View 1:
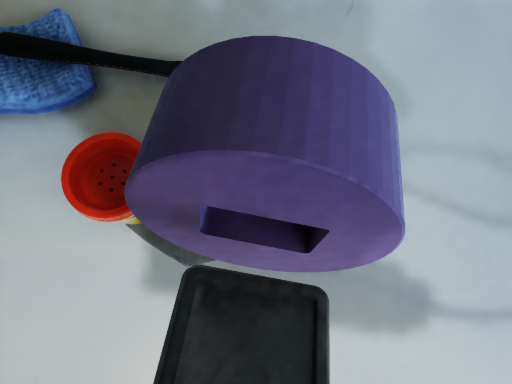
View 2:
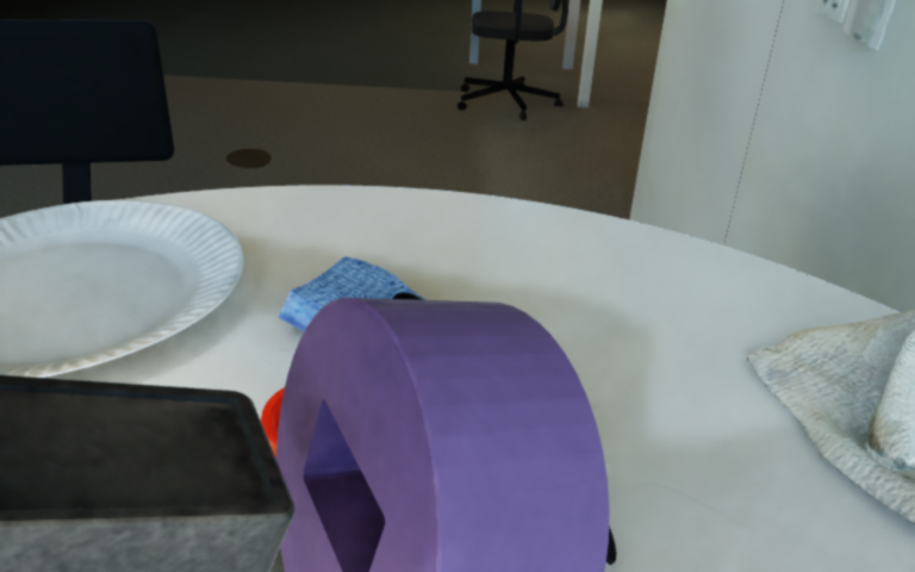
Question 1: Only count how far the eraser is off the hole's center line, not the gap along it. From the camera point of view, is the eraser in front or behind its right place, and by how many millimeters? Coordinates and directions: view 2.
In front, 3.7 mm
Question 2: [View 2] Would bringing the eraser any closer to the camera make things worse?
Yes
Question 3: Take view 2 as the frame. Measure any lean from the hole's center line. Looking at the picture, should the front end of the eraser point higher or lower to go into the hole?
higher
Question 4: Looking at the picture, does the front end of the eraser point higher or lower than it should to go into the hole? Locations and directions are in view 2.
lower
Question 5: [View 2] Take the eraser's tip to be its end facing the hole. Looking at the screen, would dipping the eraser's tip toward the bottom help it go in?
No
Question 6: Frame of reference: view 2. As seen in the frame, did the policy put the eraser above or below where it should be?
Above
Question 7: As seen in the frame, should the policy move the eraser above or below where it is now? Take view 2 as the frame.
Below
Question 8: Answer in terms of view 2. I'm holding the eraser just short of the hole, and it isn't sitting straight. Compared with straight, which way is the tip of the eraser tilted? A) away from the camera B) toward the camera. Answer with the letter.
A
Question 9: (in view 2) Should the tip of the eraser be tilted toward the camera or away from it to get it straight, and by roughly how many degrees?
Toward the camera, 5°
